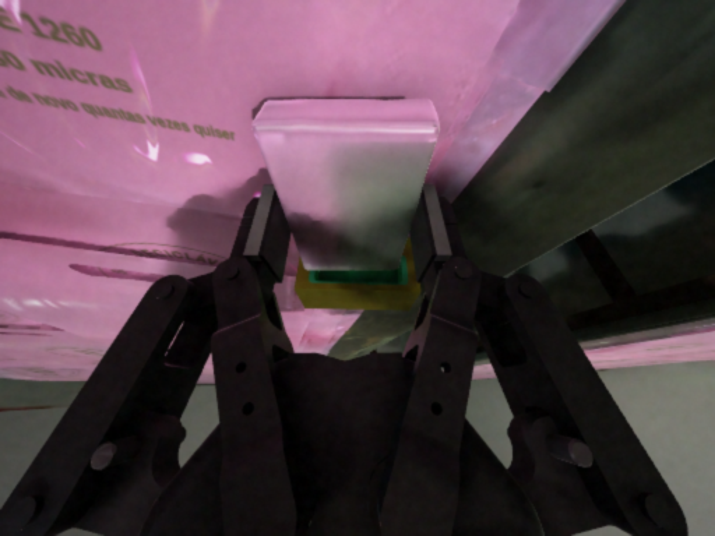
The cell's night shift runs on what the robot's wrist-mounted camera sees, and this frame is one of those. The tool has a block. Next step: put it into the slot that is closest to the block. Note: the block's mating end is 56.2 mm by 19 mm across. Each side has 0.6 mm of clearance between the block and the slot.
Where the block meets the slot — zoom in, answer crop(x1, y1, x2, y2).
crop(260, 80, 510, 330)
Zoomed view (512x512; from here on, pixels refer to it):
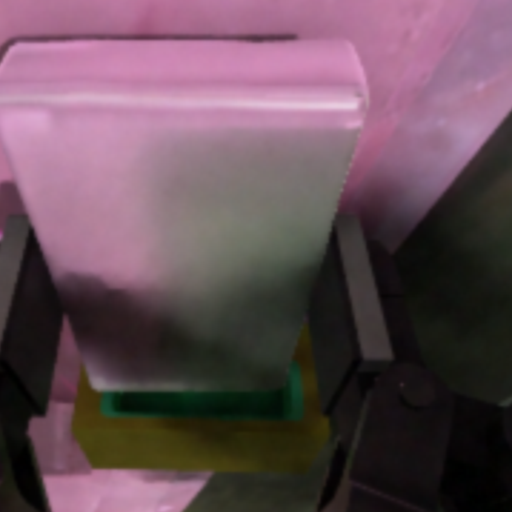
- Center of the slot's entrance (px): (202, 386)
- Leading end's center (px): (188, 367)
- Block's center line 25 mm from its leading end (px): (186, 310)
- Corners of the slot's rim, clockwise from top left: (117, 358), (288, 362), (293, 417), (110, 412)
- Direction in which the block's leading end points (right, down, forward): [0.00, 0.54, 0.84]
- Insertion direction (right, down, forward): [-0.02, 0.49, 0.87]
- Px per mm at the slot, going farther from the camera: 2.7
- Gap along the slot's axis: 12.9 mm
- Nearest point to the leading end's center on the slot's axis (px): (203, 365)
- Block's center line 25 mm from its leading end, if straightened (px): (187, 314)
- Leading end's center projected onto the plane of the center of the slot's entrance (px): (188, 388)

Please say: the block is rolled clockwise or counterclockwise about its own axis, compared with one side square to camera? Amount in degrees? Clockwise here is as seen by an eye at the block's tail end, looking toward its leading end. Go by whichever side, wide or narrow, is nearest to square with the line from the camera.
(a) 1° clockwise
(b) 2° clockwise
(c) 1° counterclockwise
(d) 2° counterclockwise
b

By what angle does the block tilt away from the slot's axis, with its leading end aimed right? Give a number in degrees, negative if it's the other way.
1

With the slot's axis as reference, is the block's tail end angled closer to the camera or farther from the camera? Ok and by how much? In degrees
3° farther

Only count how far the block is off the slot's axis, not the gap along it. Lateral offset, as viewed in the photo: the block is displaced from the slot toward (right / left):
Left

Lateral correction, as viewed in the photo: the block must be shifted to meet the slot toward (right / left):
Right
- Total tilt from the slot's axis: 3°
